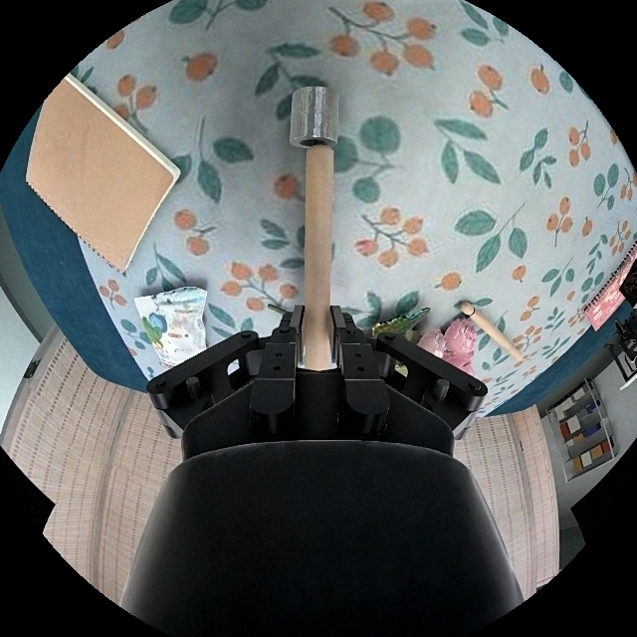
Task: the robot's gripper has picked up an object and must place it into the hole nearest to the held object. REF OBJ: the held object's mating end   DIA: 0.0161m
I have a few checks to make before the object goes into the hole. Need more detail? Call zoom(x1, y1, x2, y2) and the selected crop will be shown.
zoom(240, 100, 360, 220)
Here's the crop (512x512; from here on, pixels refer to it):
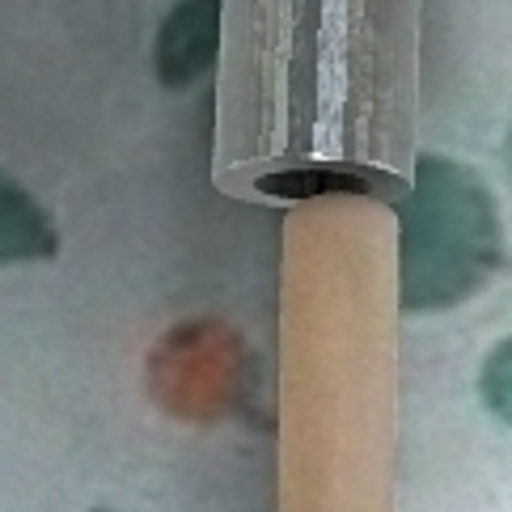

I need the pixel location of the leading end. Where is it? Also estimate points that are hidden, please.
(341, 198)

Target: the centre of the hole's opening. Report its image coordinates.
(313, 186)

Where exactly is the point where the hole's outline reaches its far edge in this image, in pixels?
(313, 200)

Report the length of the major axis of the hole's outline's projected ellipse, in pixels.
121 px

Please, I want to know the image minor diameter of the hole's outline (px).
31 px

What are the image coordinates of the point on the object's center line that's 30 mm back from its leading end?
(337, 395)

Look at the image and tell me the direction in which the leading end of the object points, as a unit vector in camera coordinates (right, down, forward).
[0.02, -0.93, -0.37]

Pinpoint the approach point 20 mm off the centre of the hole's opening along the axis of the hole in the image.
(308, 316)
